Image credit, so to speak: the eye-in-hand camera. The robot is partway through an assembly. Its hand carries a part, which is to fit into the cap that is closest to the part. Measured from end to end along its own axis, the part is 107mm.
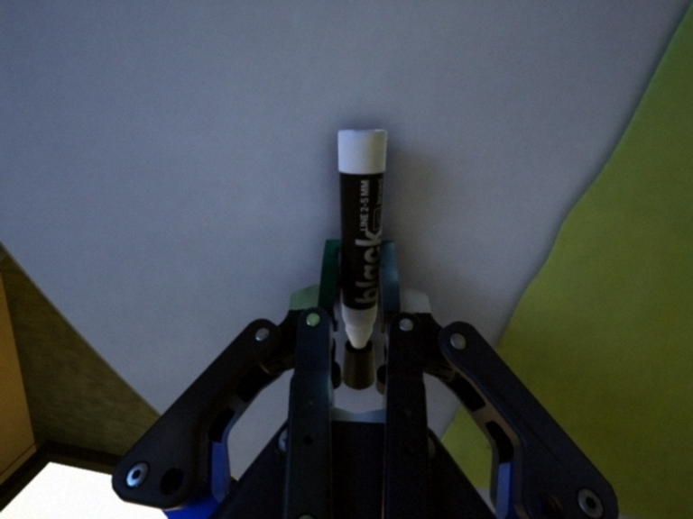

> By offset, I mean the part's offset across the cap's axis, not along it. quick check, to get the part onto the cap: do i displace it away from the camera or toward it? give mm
away from the camera, 1.6 mm
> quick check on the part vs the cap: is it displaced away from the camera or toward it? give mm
toward the camera, 1.6 mm
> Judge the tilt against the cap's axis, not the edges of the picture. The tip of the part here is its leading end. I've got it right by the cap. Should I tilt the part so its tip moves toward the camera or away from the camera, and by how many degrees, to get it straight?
Tip toward the camera, 4°
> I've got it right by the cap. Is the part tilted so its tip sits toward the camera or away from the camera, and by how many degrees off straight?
Tip away from the camera, 4°
